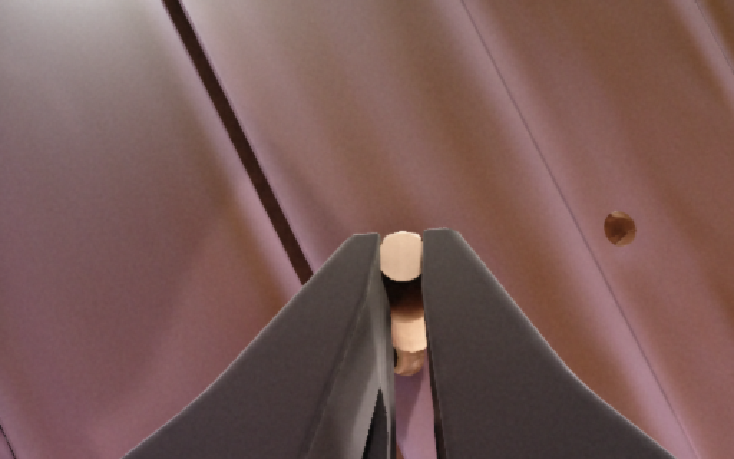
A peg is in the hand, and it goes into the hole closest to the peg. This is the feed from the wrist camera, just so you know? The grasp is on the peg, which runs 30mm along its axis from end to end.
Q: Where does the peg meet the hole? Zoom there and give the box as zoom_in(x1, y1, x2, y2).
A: zoom_in(300, 130, 610, 440)
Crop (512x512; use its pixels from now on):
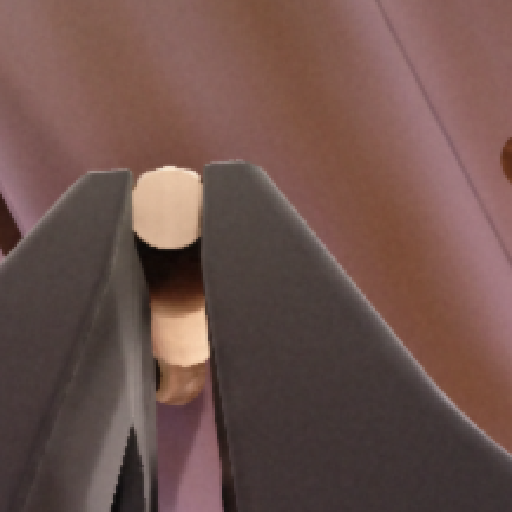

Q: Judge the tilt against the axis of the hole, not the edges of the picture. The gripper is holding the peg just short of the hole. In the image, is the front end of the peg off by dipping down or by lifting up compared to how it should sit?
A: down

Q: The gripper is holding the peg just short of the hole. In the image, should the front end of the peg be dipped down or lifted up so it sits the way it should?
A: up

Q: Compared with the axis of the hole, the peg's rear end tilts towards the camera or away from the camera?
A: Towards

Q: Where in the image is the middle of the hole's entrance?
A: (174, 371)

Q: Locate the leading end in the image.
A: (184, 332)

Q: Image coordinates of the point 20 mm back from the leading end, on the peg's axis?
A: (175, 259)

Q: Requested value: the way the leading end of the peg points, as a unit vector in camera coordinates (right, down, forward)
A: [0.08, 0.35, 0.93]

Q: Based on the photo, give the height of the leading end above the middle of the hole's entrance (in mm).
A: 5

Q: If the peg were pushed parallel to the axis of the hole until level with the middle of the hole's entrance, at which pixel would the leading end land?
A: (164, 336)
